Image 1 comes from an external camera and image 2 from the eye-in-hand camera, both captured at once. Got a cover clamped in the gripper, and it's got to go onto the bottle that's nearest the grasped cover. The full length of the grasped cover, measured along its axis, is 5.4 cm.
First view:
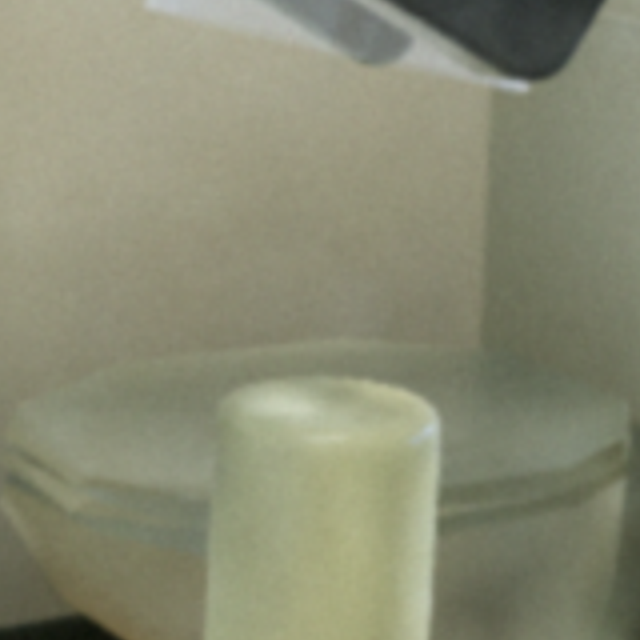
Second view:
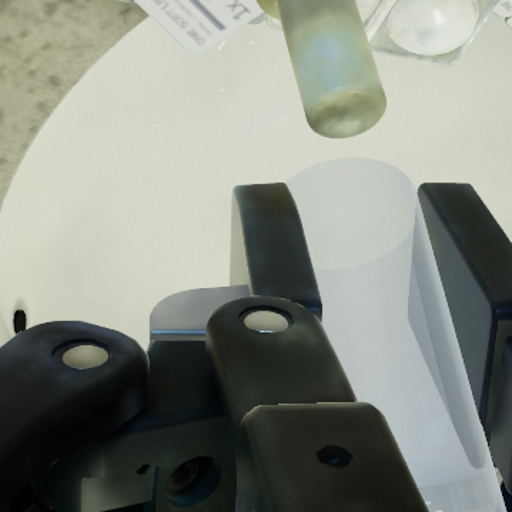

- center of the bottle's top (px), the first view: [328, 402]
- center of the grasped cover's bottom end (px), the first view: [337, 50]
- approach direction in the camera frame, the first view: [-0.08, 0.99, 0.15]
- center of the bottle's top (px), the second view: [348, 116]
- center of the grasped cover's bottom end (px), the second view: [342, 215]
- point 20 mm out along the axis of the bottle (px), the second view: [378, 224]
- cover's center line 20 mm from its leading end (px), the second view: [366, 322]
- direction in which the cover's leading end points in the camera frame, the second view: [-0.05, -0.68, 0.73]
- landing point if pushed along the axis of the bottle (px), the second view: [316, 115]
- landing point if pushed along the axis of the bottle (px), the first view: [318, 377]
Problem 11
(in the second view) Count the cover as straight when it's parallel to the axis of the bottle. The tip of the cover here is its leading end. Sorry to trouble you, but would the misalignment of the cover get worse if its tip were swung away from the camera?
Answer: Yes
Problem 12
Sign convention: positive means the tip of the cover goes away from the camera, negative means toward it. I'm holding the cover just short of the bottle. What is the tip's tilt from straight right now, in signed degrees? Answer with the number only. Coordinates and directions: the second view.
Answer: 11
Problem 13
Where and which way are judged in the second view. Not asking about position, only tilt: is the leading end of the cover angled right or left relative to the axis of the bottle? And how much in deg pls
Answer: 1° right
